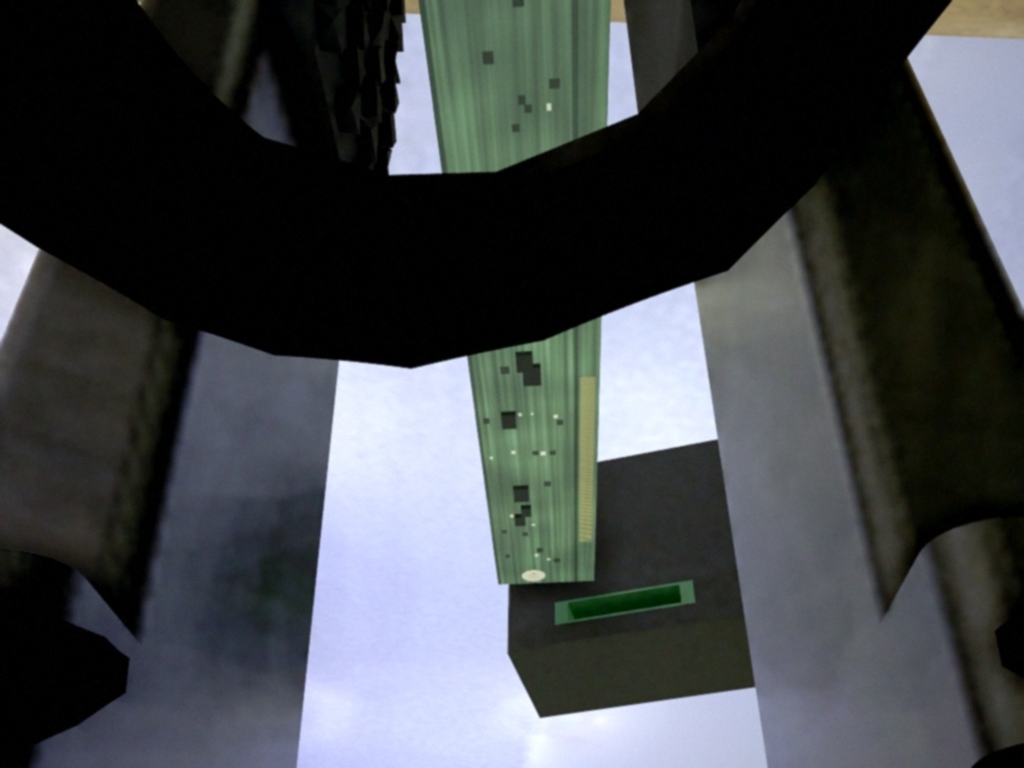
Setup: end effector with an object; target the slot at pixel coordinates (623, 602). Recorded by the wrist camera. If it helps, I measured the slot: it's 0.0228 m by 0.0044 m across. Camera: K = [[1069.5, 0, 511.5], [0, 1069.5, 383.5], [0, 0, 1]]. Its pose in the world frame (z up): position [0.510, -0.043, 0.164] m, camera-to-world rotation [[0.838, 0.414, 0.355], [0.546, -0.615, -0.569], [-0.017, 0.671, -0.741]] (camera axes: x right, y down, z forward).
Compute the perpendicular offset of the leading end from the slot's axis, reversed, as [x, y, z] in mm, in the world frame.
[9.8, 11.3, 5.7]
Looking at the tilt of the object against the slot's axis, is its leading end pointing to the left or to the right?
Left
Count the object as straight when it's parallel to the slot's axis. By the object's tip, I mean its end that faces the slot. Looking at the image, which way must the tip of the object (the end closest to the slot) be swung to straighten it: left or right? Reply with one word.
right
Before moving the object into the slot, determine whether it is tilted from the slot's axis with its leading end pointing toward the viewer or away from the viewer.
Away
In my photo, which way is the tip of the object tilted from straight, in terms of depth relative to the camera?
Away from the camera
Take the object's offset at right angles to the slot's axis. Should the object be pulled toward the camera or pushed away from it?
pulled
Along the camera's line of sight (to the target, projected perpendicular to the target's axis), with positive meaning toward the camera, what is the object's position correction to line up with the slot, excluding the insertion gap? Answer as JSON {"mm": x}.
{"mm": 10}
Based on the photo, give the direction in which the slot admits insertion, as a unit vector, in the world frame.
[0.76, -0.66, 0.00]
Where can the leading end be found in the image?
[545, 580]
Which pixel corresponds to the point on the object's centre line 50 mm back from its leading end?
[538, 448]
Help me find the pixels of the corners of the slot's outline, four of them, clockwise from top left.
[567, 602], [679, 584], [681, 602], [568, 620]
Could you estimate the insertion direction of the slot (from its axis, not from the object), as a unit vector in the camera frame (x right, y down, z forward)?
[0.28, 0.72, 0.64]
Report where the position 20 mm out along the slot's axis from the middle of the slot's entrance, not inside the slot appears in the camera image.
[601, 540]
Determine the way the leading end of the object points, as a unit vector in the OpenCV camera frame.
[0.05, 0.59, 0.81]
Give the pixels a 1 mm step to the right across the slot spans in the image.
5.0
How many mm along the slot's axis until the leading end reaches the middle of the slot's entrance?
4 mm
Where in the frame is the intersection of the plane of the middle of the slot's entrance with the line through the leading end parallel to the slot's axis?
[550, 590]
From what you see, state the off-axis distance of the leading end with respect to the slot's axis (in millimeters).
16 mm
